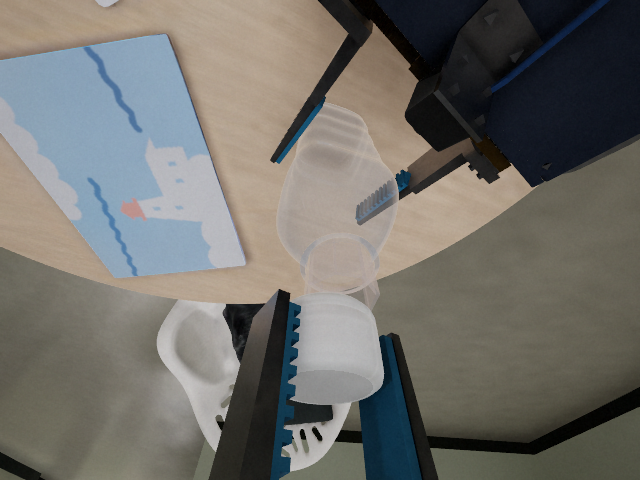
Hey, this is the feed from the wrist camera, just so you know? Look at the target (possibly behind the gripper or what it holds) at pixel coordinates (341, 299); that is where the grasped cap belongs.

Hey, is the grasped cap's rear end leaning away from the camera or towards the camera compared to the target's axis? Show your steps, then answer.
If it were straight, the grasped cap would be seen about 53° from end-on
It's seen about 59° from end-on
Its rear end leans 59 - 53 = 6° away from the camera, so its leading end points towards the camera
Answer: away
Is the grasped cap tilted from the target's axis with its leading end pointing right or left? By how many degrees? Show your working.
Leading end at (324, 317)
20 mm back along its center line: (325, 382)
If it were straight, that would be at (325, 379)
The difference has a component of 0.4 px left
At about 3.61 px/mm, that's 0.4 / 3.61 = 0.1 mm
Its rear end leans asin(0.1 / 20) = 0° that way
Answer: 0 degrees
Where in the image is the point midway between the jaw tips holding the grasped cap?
(329, 329)
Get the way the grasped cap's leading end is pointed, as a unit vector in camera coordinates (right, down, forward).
[0.01, -0.67, 0.74]
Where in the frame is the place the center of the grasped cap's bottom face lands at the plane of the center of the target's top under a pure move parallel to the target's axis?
(324, 300)
